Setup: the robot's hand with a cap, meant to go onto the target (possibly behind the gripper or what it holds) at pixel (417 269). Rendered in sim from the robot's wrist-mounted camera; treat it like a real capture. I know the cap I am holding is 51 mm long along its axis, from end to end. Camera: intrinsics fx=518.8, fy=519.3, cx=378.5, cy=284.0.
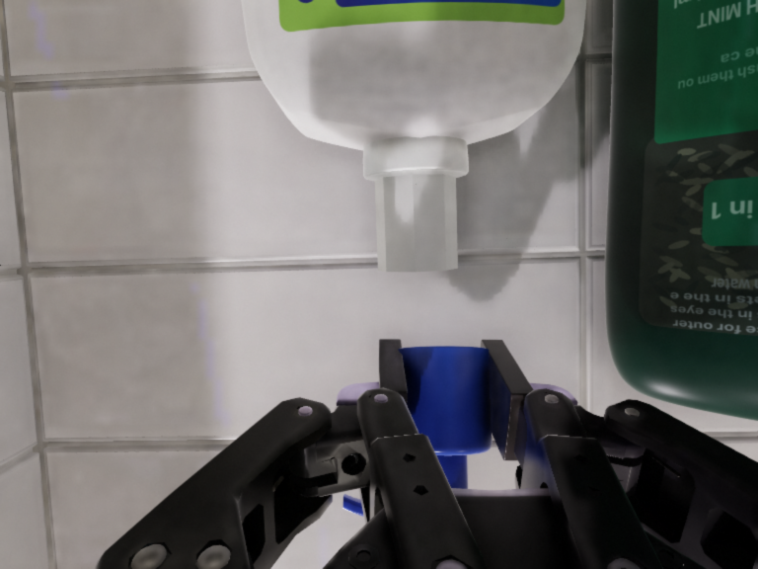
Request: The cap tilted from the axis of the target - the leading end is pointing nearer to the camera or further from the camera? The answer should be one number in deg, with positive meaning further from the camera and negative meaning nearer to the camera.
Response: 16
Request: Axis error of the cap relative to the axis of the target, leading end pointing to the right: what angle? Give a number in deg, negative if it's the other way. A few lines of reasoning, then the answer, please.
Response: Leading end at (442, 349)
30 mm back along its center line: (444, 445)
If it were straight, that would be at (444, 439)
The difference has a component of 0.7 px to the left
At about 3.13 px/mm, that's 0.7 / 3.13 = 0.2 mm
Its back end leans asin(0.2 / 30) = 0° that way
=> 0
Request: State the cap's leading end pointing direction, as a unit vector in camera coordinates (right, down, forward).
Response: [0.00, -0.98, 0.19]
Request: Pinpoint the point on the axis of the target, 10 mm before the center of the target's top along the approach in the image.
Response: (418, 300)
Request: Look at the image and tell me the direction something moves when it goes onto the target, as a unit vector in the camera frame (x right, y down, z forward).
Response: [-0.03, -1.00, -0.09]
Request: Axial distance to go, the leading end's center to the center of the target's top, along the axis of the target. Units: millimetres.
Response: 26.4 mm
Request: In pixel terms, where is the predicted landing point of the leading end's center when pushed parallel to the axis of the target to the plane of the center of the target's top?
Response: (440, 268)
